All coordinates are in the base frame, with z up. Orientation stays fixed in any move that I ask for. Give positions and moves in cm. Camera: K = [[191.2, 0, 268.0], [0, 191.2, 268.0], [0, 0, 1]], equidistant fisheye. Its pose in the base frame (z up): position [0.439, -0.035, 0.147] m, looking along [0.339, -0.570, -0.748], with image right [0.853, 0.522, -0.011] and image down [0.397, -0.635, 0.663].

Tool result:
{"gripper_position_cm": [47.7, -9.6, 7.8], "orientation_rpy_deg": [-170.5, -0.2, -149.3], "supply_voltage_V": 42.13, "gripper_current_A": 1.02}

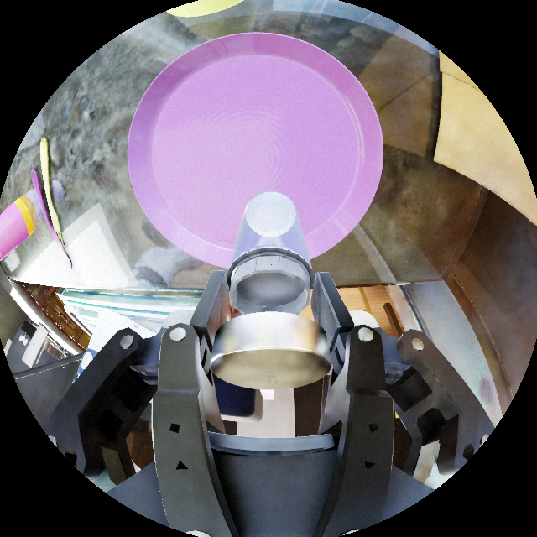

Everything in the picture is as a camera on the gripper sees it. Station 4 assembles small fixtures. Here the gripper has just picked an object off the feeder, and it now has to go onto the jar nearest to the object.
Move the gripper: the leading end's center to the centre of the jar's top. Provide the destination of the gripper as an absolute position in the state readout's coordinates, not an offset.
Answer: [47.6, -9.6, 5.5]
